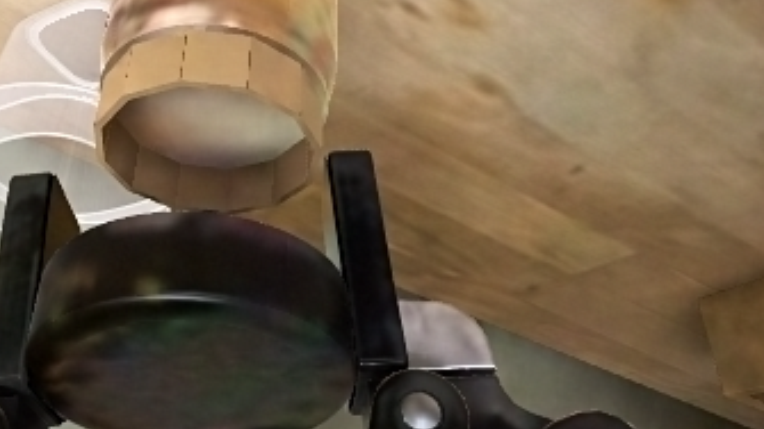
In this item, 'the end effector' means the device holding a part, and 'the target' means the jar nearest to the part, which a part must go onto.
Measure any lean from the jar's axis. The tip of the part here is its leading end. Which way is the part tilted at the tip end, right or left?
Left

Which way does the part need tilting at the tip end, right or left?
Right

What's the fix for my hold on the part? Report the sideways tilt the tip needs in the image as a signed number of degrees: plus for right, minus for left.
3°

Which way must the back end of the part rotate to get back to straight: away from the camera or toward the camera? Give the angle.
Away from the camera, 7°

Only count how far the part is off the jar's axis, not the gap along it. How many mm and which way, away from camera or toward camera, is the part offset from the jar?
4 mm toward the camera.

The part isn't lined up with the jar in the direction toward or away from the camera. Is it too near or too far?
Too near
